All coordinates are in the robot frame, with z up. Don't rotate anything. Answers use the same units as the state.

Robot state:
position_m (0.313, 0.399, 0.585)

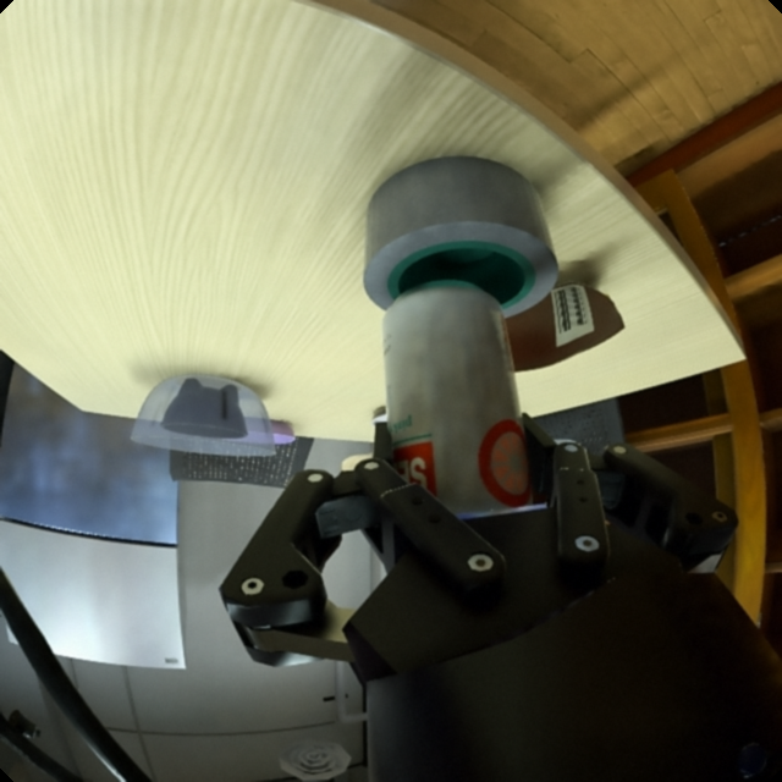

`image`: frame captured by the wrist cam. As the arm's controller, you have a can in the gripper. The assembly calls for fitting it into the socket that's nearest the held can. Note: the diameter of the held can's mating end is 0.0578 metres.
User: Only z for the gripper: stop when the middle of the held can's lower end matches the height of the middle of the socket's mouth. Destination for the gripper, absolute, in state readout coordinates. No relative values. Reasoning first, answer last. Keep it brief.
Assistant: Now at (0.313, 0.399, 0.585)
Move by (0.000, 0.000, -0.008)
x: 0.313 + 0.000 = 0.313
y: 0.399 + 0.000 = 0.399
z: 0.585 - 0.008 = 0.577
So: (0.313, 0.399, 0.577)
